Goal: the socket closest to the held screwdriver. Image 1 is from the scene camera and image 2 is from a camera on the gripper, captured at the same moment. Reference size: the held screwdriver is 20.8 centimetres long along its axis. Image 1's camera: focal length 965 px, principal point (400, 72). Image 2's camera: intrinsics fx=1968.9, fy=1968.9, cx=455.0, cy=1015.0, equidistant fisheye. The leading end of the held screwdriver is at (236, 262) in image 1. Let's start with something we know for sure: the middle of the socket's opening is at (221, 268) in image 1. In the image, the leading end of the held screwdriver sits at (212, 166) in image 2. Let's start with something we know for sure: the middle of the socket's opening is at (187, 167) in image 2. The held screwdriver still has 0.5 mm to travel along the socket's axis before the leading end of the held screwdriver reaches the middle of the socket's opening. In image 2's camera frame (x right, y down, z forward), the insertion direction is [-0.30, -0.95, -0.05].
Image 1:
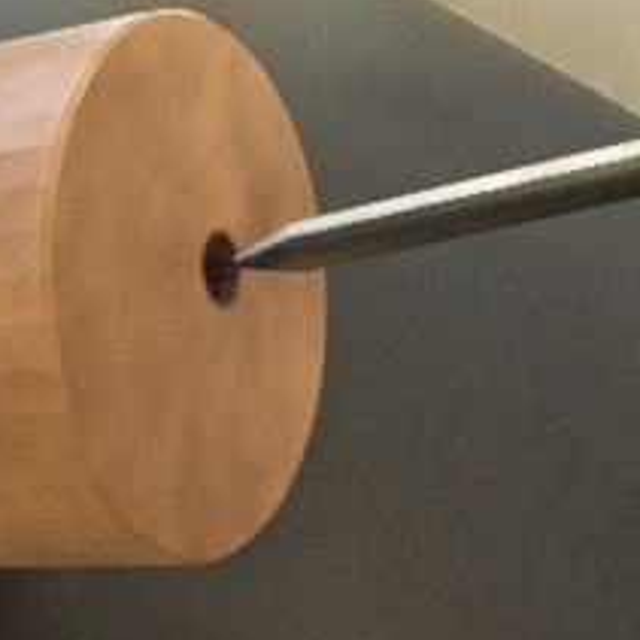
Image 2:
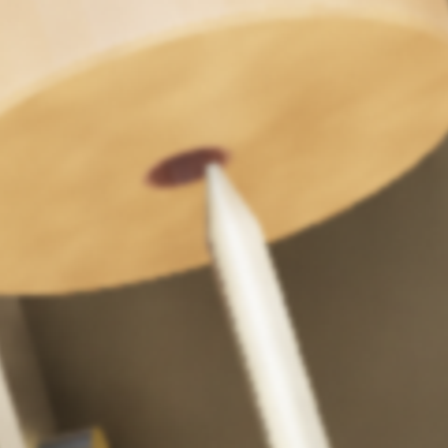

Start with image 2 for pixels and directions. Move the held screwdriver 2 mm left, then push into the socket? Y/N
No. Tilt the held screwdriver's tail end 6 degrees farther from the camera, pivoting on its leading end. Then make that move, and push it straight in.
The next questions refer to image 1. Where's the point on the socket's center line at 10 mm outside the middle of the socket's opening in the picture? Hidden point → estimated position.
(333, 255)
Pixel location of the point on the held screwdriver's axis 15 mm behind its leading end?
(400, 224)
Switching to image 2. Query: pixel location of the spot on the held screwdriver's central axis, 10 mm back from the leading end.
(247, 283)
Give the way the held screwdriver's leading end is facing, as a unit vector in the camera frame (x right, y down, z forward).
[-0.29, -0.96, 0.05]
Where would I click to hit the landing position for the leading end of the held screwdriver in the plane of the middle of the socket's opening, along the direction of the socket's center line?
(210, 160)
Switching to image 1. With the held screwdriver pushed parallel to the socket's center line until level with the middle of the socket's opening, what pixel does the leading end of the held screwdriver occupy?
(231, 263)
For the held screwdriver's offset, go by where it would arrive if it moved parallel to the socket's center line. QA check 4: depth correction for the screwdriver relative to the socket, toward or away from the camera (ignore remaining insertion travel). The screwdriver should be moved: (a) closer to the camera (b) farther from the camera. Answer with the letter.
a
